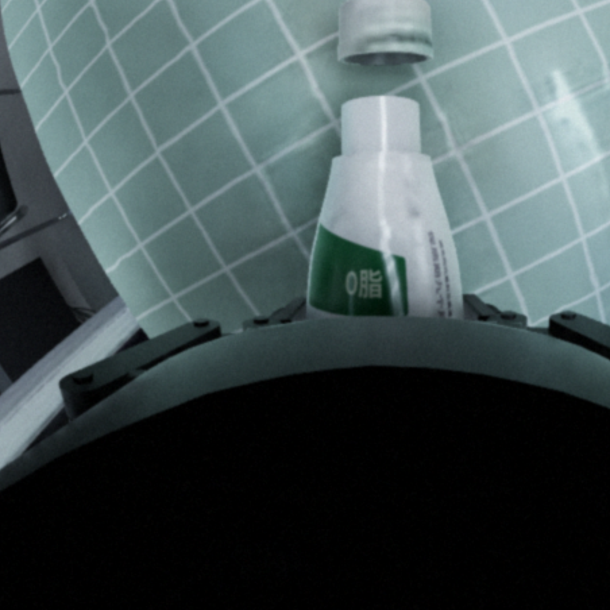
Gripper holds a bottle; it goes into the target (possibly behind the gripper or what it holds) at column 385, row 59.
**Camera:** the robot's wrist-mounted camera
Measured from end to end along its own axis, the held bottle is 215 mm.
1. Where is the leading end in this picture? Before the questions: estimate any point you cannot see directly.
(380, 106)
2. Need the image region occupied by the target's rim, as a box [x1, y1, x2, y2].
[343, 52, 428, 64]
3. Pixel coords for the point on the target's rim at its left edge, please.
(343, 60)
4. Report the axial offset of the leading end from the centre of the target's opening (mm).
20 mm
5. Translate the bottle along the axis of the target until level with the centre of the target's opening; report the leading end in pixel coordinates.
(379, 57)
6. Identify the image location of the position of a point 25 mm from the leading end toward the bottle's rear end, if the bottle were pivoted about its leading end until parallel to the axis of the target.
(381, 169)
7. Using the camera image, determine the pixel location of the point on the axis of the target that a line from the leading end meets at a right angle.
(386, 106)
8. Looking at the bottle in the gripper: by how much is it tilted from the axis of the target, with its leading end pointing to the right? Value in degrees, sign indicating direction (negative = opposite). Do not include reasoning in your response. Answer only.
0
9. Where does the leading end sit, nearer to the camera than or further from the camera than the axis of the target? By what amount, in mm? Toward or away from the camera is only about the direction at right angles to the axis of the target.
Unclear from this view: somewhere between 16 mm nearer and 1 mm nearer. A closer look or another angle would help.
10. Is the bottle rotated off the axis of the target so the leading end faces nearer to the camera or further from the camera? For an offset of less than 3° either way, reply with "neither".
Further
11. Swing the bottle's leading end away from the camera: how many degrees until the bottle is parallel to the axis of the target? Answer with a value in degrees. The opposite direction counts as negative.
-14
